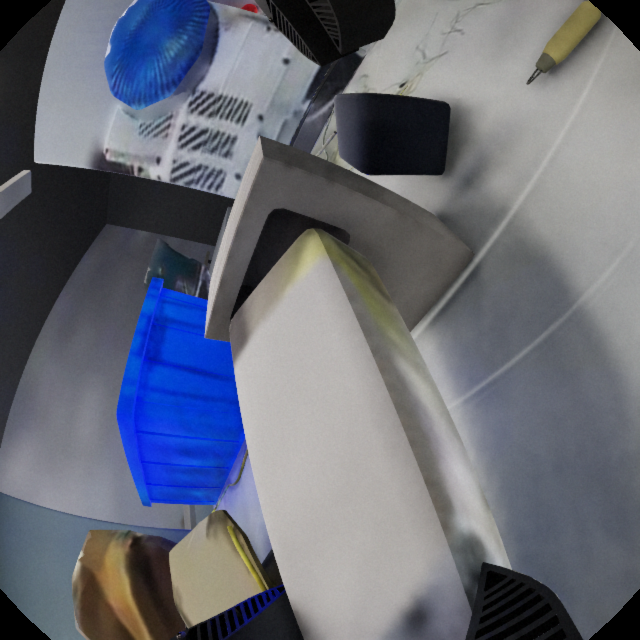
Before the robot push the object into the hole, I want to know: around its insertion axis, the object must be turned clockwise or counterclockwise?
Counterclockwise
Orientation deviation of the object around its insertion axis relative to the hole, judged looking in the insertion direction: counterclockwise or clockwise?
clockwise
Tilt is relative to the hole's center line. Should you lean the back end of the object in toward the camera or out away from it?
toward
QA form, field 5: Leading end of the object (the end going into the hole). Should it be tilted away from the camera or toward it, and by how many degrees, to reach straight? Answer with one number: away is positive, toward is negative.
7.7°
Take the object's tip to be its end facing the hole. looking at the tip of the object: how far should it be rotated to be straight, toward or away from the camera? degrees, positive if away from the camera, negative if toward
+7.7°
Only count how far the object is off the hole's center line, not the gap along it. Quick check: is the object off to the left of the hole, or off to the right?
It's off to the right.
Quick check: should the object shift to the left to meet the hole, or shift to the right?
It should shift to the left.
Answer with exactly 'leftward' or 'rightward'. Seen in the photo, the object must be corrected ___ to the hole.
leftward
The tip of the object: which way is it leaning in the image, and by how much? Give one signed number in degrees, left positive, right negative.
3.4°
